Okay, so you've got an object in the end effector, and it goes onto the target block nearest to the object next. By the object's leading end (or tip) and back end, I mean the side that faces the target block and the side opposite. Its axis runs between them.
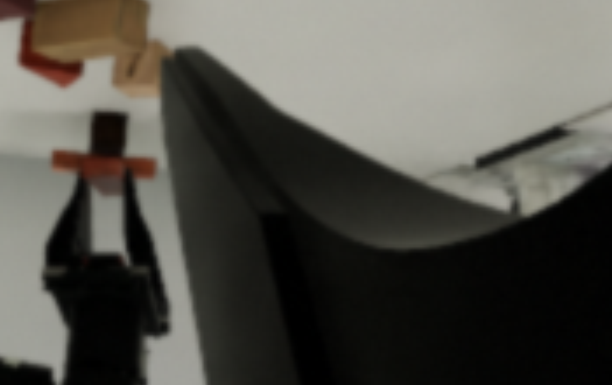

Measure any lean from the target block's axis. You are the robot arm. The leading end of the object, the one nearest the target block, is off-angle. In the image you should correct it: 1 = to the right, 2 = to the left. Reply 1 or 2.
1

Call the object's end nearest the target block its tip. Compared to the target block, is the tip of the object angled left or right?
Left.

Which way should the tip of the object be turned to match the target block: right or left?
Right
